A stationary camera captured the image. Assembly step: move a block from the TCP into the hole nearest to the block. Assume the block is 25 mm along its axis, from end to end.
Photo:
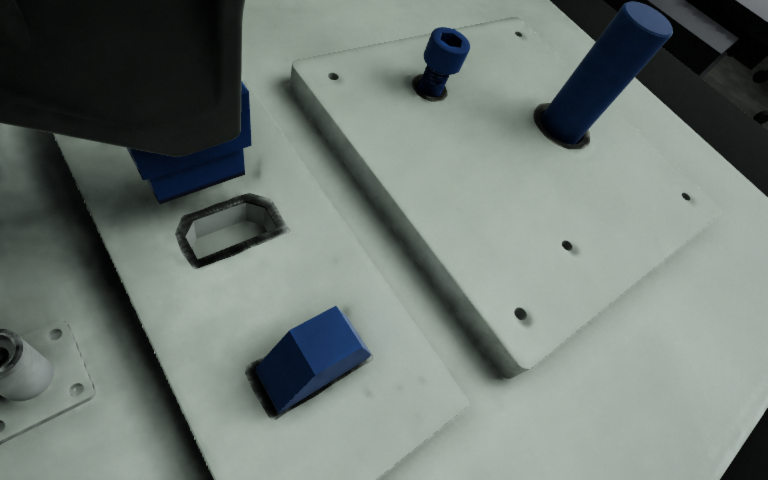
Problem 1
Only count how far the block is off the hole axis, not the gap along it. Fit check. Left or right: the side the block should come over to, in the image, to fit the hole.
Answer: Right

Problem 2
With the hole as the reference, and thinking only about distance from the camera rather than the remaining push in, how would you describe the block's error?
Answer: Further from the camera than the target

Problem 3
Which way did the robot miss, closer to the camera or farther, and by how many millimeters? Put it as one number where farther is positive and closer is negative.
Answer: +7 mm

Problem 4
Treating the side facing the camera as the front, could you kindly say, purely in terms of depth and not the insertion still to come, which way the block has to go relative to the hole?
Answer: Toward the front

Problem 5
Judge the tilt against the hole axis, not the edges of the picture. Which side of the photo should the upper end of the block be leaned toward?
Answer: The right.

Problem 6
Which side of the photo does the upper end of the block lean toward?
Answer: The left.

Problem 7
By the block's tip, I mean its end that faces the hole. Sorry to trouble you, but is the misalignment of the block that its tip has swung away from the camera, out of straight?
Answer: Yes

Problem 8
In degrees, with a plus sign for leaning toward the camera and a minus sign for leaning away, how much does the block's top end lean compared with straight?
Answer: +2.0°
